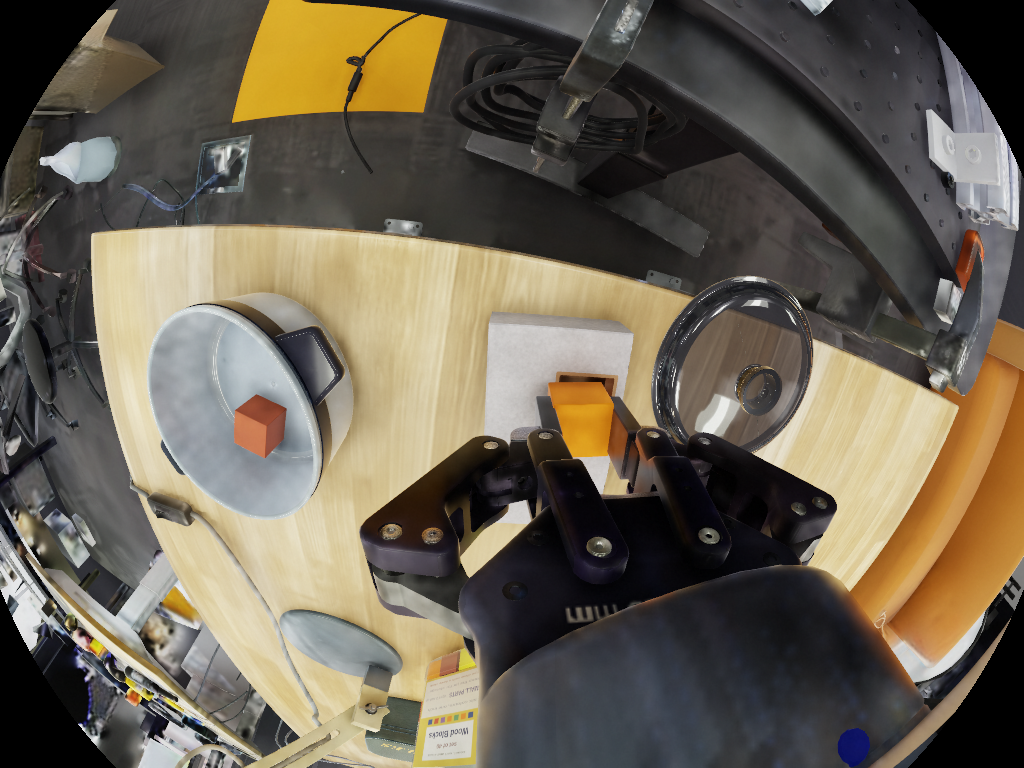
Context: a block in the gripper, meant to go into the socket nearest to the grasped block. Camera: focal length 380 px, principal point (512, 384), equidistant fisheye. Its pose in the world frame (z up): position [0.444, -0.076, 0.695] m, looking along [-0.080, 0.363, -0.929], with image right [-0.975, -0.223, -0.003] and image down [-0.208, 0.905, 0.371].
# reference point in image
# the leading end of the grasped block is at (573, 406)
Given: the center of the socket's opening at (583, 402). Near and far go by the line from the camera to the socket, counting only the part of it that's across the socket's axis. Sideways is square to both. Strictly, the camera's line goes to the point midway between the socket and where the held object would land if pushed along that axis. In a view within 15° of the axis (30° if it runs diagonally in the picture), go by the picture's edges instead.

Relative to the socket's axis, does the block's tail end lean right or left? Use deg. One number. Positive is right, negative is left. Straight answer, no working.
0
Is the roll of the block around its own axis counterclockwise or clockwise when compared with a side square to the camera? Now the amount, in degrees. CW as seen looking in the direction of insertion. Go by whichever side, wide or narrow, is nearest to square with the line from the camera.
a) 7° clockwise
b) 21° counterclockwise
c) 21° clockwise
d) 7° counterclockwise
c
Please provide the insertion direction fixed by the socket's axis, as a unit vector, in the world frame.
[0.00, 0.00, -1.00]
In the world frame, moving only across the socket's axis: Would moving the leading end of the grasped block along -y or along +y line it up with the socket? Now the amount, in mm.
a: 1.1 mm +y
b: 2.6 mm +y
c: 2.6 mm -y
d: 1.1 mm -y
c
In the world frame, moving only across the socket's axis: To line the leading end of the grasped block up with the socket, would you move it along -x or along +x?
-x
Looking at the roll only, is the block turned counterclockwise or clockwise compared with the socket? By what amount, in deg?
counterclockwise, 4°
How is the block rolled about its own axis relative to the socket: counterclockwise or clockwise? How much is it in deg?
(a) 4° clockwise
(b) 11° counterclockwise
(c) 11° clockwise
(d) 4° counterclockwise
d
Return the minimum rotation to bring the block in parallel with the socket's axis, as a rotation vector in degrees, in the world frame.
[0, 0, 0]
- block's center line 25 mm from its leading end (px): (582, 431)
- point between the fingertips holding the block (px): (577, 415)
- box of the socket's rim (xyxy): [553, 374, 614, 428]
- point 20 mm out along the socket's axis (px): (591, 421)
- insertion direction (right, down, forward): [0.00, -0.37, 0.93]
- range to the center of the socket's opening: 18.8 cm
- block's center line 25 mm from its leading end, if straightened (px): (581, 431)
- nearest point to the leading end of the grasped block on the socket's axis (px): (584, 403)
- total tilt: 0°
